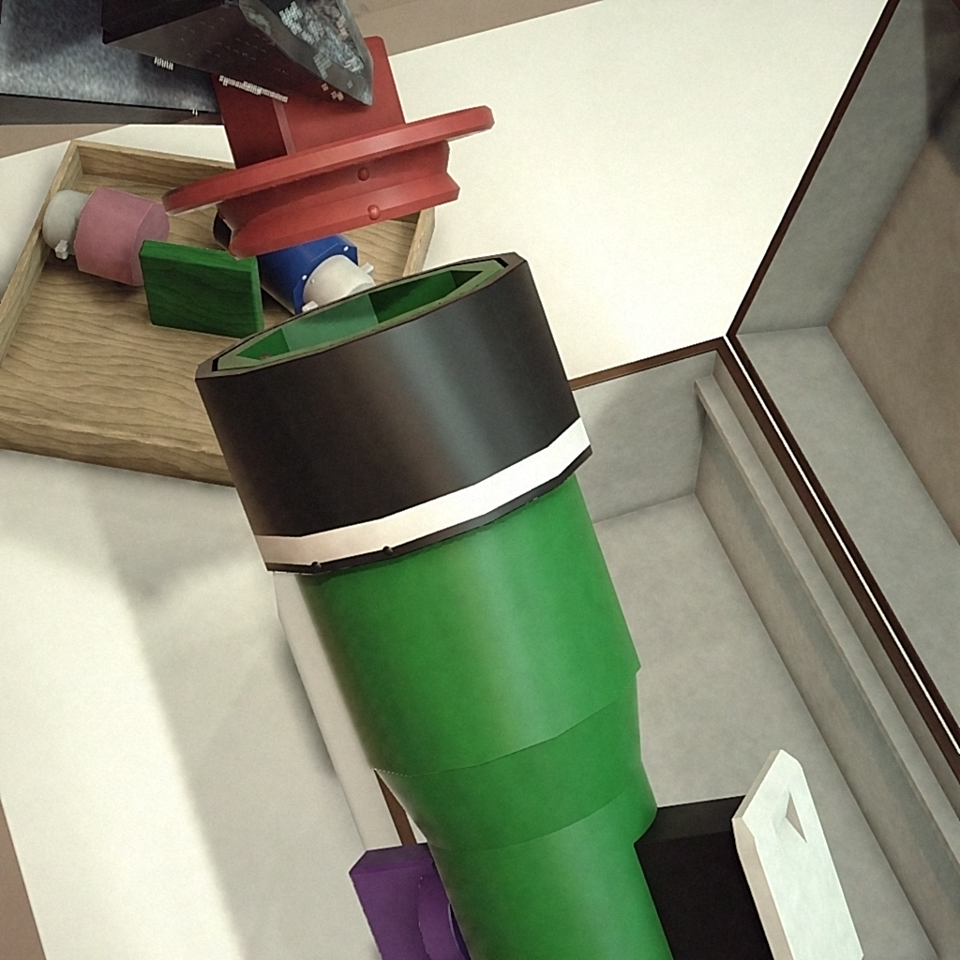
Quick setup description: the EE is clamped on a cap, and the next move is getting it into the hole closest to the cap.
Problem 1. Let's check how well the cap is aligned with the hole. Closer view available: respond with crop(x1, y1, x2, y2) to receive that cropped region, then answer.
crop(90, 0, 660, 570)
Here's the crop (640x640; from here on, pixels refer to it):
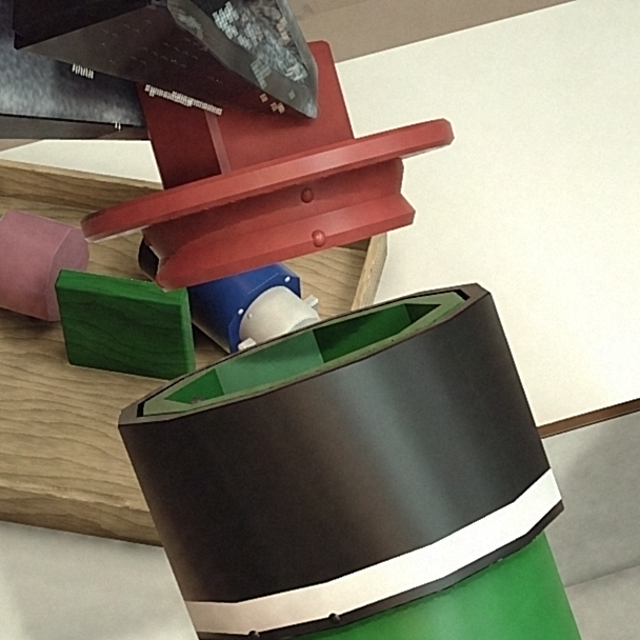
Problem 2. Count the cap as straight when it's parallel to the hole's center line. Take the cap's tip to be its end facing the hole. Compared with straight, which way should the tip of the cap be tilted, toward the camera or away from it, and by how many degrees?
Away from the camera, 4°
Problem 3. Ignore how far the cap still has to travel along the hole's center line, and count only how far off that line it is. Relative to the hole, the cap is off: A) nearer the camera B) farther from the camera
A
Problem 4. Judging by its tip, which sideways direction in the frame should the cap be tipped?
Right
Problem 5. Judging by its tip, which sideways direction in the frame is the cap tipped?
Left
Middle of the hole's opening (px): [302, 351]
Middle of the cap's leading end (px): [289, 257]
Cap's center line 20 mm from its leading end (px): [253, 129]
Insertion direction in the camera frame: [0.33, 0.92, 0.22]
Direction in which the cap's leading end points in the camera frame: [0.26, 0.95, 0.14]
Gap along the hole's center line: 14.4 mm
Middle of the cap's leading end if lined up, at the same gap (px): [270, 263]
